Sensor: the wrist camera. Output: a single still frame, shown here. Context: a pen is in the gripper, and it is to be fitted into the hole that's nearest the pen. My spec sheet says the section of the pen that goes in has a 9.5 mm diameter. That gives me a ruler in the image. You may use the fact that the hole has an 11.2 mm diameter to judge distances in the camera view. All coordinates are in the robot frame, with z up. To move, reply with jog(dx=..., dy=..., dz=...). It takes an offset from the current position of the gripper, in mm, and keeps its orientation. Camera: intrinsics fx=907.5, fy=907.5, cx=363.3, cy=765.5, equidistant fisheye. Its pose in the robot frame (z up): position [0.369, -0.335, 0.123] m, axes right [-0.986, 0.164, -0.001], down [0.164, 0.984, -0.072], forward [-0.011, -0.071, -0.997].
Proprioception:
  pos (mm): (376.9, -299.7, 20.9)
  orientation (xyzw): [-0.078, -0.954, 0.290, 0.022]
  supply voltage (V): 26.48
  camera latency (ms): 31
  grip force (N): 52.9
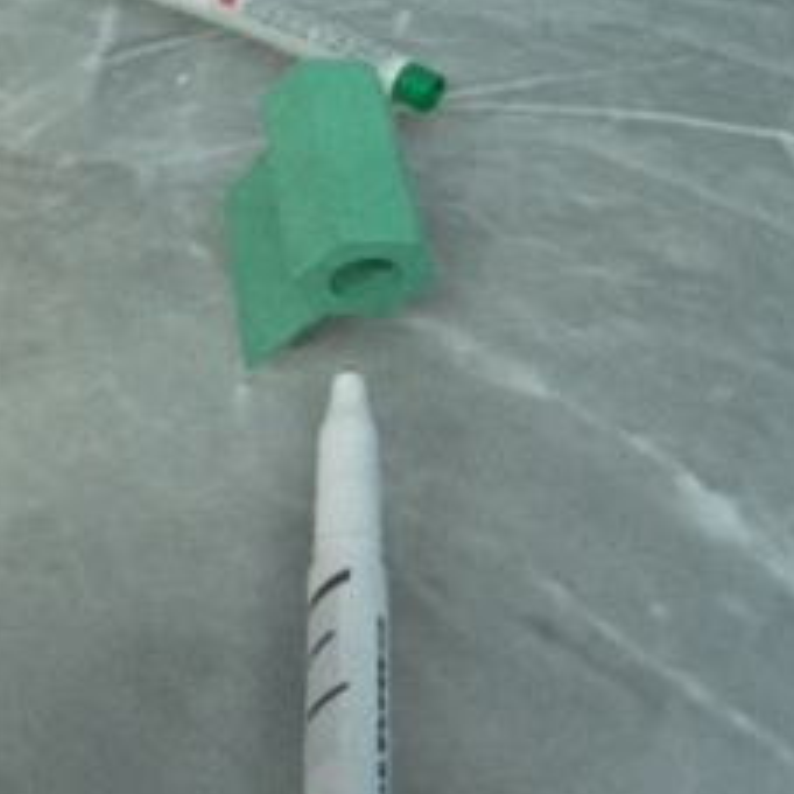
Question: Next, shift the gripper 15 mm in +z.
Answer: jog(dx=0.0, dy=0.0, dz=15.0)

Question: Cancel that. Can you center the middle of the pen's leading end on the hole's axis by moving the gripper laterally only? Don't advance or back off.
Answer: jog(dx=-5.0, dy=0.0, dz=-0.9)
